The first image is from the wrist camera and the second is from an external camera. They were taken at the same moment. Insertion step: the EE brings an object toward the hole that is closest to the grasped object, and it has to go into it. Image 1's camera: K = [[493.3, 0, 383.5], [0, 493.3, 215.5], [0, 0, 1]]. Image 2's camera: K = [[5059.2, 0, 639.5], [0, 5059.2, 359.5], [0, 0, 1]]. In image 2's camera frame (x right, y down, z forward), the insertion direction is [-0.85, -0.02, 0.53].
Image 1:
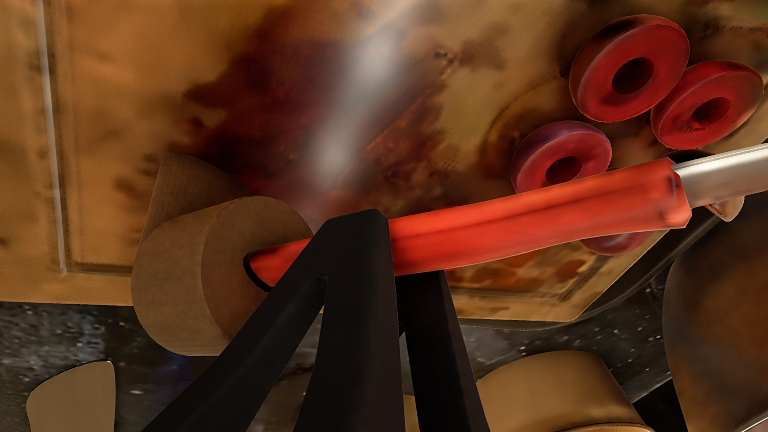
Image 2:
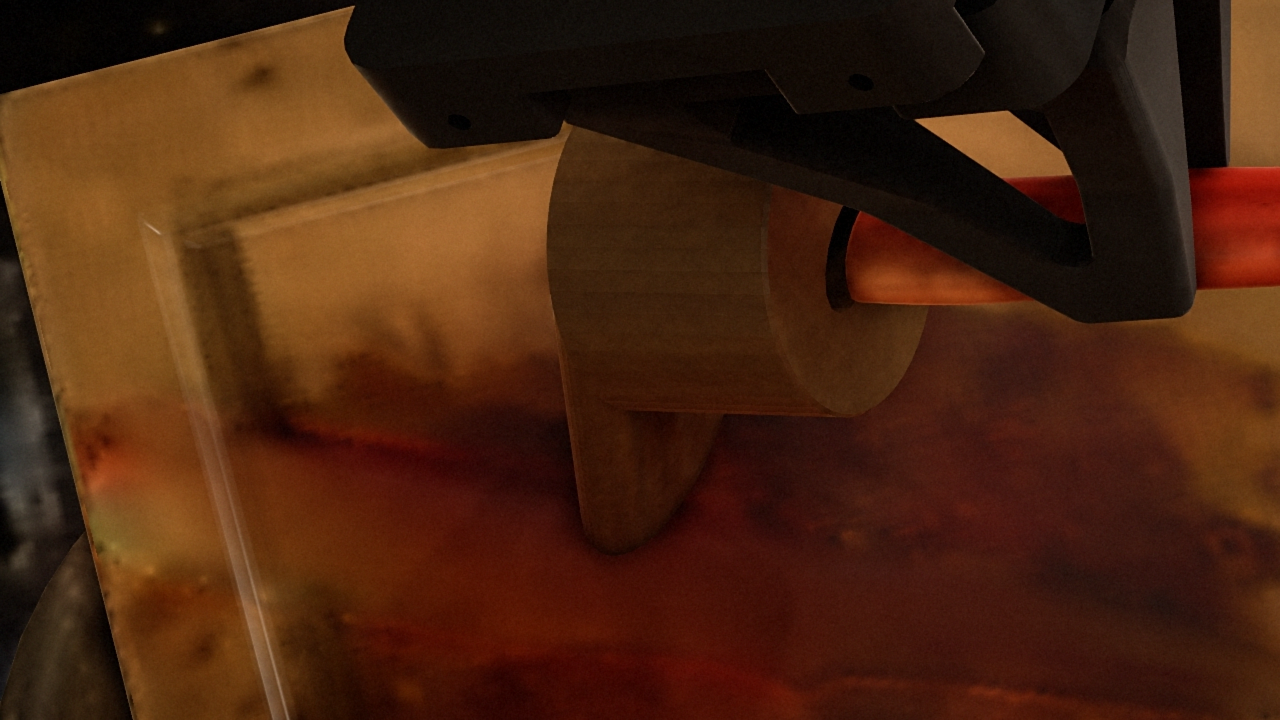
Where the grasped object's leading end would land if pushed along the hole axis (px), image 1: (269, 271)
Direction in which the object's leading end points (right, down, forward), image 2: [-0.85, 0.03, 0.52]
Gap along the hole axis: 0.6 mm
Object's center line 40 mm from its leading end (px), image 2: (1173, 230)
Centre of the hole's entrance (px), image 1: (270, 272)
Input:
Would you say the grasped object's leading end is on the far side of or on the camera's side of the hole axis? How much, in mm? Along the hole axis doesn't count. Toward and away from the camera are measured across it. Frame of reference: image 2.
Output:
Far side, 0.2 mm
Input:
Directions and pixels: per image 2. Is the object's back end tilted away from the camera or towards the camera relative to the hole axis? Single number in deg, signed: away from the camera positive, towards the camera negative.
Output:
1
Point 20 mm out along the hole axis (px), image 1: (329, 263)
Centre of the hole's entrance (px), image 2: (853, 246)
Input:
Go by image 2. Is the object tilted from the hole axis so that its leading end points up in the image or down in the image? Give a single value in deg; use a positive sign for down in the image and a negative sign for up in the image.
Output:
3
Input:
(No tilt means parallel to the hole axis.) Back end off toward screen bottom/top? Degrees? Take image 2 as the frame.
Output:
Toward screen top, 3°
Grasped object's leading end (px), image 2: (859, 245)
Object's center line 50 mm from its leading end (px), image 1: (439, 240)
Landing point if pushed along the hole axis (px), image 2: (854, 245)
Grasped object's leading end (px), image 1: (271, 271)
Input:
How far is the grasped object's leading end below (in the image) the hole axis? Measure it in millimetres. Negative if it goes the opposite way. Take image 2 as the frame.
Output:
-0.1
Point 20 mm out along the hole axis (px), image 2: (1006, 248)
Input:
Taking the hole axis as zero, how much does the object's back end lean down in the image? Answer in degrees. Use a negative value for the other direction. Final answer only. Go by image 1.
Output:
-1
